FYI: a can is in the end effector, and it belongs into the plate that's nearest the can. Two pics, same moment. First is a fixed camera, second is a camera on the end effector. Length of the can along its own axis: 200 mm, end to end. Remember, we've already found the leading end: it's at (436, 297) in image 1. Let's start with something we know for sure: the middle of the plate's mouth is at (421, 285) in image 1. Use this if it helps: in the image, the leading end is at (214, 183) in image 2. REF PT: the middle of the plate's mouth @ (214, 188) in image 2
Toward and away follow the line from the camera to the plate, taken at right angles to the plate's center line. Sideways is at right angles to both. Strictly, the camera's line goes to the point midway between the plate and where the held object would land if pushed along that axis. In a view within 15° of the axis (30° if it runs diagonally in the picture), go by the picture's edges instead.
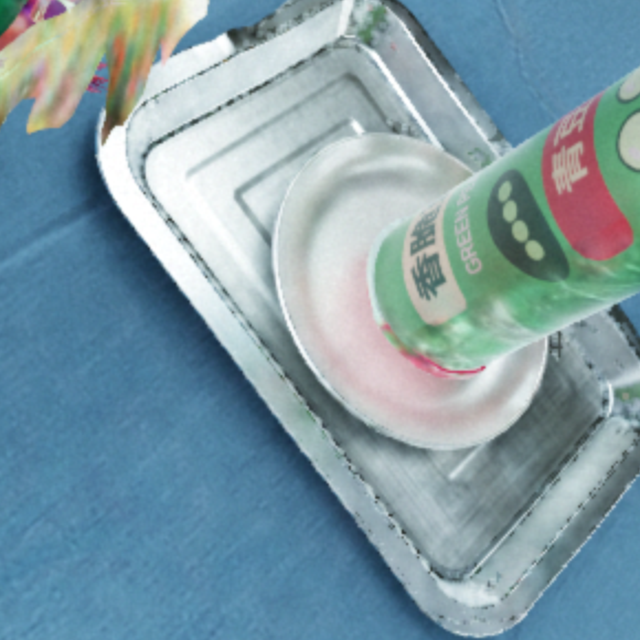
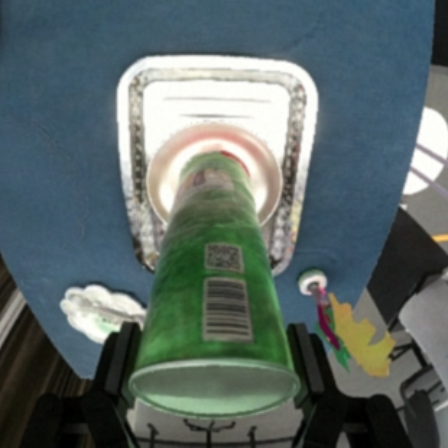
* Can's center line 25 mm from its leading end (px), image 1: (473, 276)
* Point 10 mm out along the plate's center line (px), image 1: (435, 276)
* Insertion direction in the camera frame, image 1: [-0.58, 0.33, 0.74]
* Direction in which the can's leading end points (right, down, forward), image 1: [-0.59, 0.32, 0.74]
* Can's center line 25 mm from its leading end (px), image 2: (214, 195)
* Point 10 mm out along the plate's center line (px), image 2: (214, 193)
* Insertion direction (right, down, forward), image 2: [-0.05, -0.40, 0.92]
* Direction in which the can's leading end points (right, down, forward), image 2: [-0.05, -0.39, 0.92]
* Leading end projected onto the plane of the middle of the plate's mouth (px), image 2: (214, 182)
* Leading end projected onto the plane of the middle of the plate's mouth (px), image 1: (431, 300)
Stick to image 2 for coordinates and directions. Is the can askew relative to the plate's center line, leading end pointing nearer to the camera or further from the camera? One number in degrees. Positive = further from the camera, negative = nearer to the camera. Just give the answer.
0
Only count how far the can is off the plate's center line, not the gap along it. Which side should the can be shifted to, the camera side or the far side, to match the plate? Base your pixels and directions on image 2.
The far side, 7.6 mm.
